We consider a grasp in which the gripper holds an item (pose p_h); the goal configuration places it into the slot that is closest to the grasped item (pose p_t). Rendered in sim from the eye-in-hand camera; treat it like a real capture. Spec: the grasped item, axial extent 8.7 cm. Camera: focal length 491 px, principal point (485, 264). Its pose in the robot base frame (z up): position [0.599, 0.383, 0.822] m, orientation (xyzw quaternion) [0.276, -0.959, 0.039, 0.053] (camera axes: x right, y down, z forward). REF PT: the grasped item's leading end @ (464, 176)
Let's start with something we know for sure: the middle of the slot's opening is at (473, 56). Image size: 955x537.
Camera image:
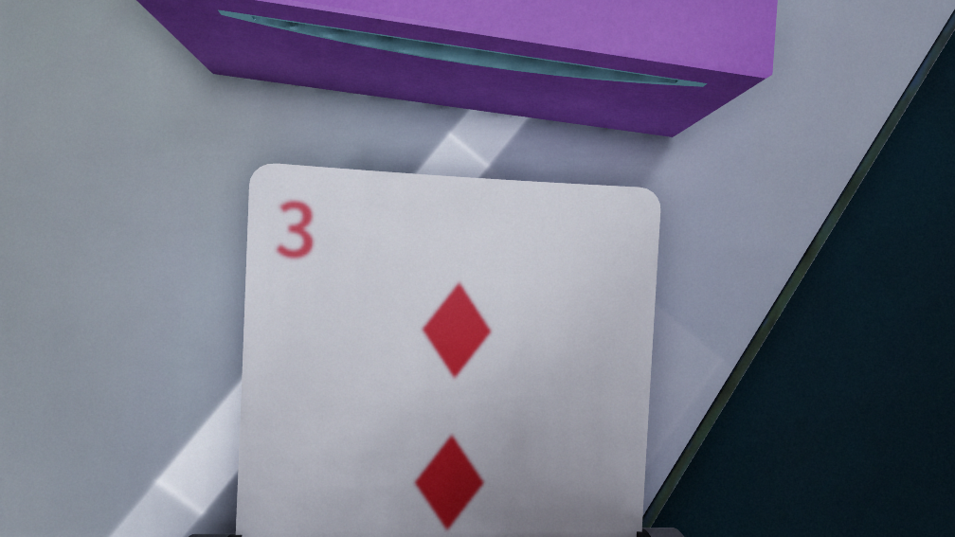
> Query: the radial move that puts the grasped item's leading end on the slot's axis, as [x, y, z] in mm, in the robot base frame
[0.5, 0.2, 0.3]
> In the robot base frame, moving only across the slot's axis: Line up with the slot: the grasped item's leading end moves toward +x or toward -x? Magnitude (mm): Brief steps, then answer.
Move to the right ≈ -0.5 mm, along [-0.90, -0.44, 0.05]
Move further from the camera ≈ -0.3 mm, along [-0.05, -0.02, -1.00]
x: -0.5 × -0.9 + -0.3 × -0.05 = 0.5 mm
Answer: +x, 0.5 mm
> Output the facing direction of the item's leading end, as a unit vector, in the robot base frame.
[0.49, -0.87, 0.07]
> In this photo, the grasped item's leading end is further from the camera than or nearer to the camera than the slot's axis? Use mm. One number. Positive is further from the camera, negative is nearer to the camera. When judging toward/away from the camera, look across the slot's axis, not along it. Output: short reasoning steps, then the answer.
Leading end at (464, 176), slot at (473, 56)
Gap along the axis ≈ 17.1 mm
Pushed straight in, it lands at (476, 58)
Its miss has a component of 1.2 px further from the camera
Scale that way ≈ 3.33 px/mm
Offset = 1.2 / 3.33 = 0.4 mm
Answer: 0.4
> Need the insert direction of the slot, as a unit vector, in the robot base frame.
[0.44, -0.90, 0.00]
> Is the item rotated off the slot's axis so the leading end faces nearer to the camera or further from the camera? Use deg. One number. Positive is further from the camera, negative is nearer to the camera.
-4
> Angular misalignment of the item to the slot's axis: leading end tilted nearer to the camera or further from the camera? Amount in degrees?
Nearer, 4 degrees
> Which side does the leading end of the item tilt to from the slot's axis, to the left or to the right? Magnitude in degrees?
Left, 3 degrees
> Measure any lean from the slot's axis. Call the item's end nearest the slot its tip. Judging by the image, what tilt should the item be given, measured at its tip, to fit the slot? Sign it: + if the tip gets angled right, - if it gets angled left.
3°
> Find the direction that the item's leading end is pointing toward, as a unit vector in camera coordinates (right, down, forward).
[0.05, -1.00, -0.02]
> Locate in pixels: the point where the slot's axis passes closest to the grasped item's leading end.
(460, 175)
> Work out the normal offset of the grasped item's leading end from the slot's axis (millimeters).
0.6 mm
